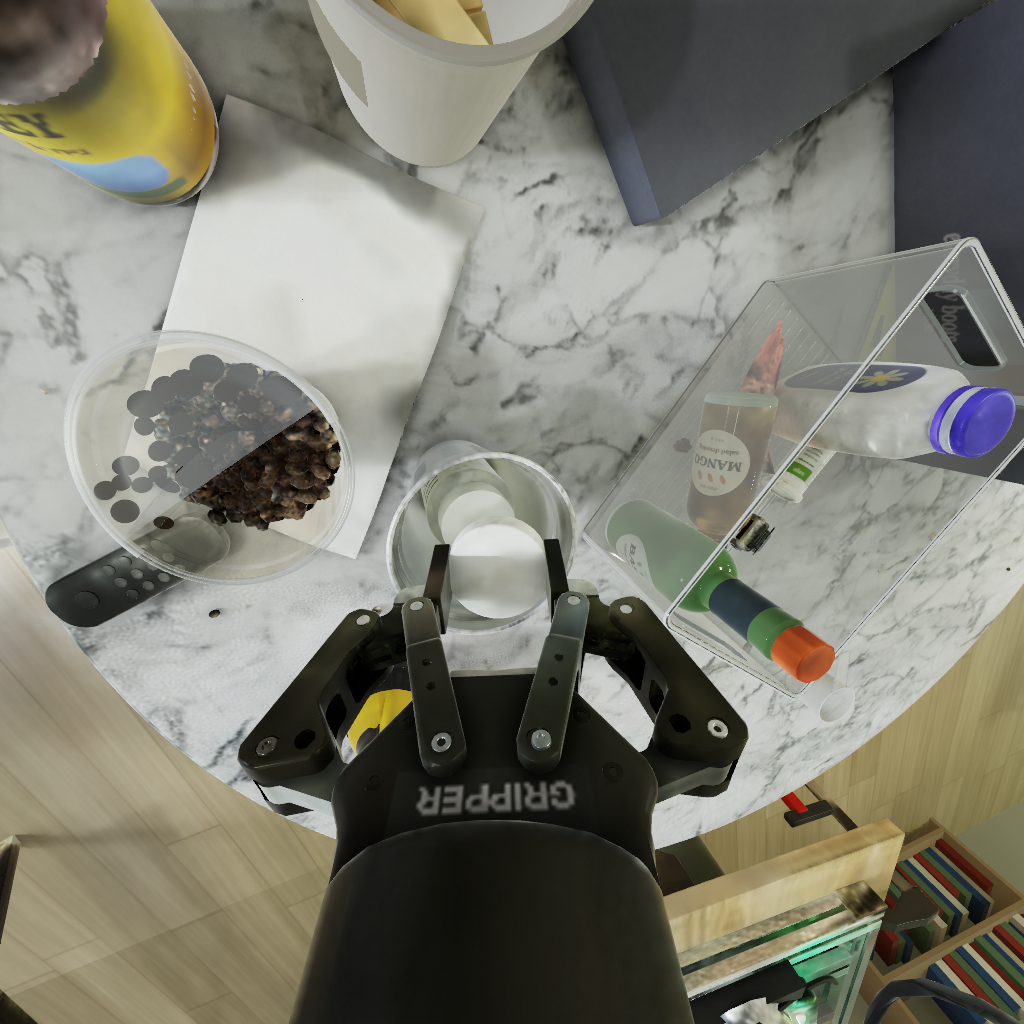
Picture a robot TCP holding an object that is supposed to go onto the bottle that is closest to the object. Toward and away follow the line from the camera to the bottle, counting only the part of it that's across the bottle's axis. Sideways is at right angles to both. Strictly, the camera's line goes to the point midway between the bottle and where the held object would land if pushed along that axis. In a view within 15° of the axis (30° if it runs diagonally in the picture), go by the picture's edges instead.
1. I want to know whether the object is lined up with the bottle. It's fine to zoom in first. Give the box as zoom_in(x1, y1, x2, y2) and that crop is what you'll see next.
zoom_in(350, 450, 560, 660)
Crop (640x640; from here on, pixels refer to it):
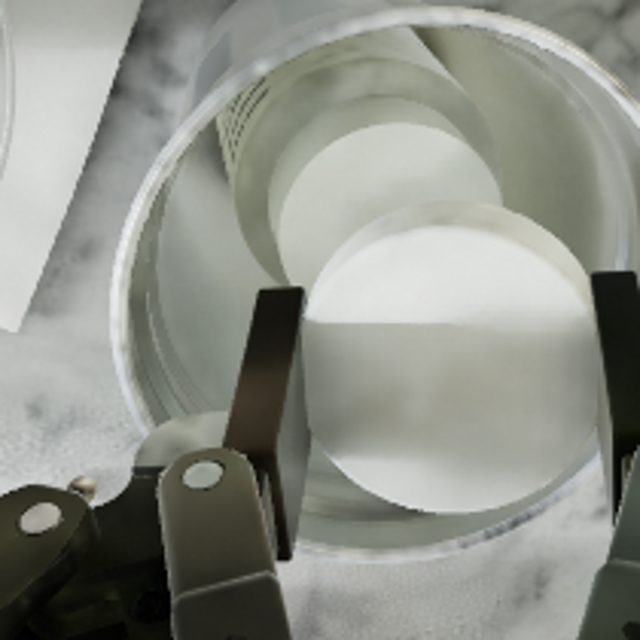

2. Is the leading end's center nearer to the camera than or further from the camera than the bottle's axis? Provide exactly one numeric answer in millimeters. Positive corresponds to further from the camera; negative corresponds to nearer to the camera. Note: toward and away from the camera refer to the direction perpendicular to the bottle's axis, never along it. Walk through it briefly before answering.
Leading end at (453, 341), bottle at (393, 232)
Gap along the axis ≈ 33.5 mm
Pushed straight on, it lands at (412, 259)
Its miss has a component of 32.8 px further from the camera
Scale that way ≈ 5.08 px/mm
Offset = 32.8 / 5.08 = 6.5 mm
So: +6.5

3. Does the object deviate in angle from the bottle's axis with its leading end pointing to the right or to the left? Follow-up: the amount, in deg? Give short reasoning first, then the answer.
Leading end at (453, 341)
10 mm back along its center line: (451, 368)
If it were straight, that would be at (468, 371)
The difference has a component of 14.4 px to the left
At about 6.7 px/mm, that's 14.4 / 6.7 = 2.1 mm
Its tail end leans asin(2.1 / 10) = 12° that way, so its leading end points to the right
So: 12 degrees right

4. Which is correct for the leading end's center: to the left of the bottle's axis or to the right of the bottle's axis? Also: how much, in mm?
0.7 mm right

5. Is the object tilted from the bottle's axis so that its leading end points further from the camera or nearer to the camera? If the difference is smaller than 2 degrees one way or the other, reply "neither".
Further
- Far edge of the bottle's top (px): (439, 323)
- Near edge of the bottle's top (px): (344, 134)
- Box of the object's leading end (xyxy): [304, 199, 602, 474]
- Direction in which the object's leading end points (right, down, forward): [0.01, -0.29, 0.96]
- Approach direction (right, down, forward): [-0.25, -0.33, 0.91]
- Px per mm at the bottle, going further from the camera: 5.1
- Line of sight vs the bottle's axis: 24 degrees
